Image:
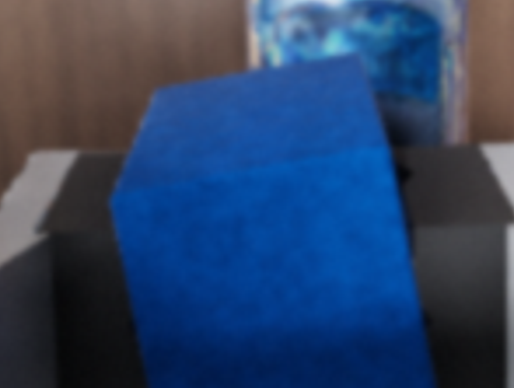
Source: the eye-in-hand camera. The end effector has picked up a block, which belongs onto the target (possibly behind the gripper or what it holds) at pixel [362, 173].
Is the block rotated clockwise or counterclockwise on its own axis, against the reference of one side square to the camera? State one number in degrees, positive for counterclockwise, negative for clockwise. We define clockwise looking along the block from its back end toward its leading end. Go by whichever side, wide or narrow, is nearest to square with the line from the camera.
11.2
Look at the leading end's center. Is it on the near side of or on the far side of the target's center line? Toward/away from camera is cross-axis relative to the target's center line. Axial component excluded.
Near side
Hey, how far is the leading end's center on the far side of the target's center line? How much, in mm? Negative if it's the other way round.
-1.6
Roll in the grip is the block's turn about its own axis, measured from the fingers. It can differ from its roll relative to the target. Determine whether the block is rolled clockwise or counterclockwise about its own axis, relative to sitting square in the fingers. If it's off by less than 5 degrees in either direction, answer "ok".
Counterclockwise
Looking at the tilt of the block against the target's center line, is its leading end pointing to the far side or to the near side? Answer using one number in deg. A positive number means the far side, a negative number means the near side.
4.0
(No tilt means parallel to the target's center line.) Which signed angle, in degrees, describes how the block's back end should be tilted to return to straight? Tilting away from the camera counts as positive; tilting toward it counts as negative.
+4.0°
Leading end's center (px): [276, 168]
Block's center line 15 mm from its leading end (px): [276, 243]
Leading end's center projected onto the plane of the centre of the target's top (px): [277, 158]
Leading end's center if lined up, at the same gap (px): [363, 184]
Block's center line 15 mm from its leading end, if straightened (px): [267, 253]
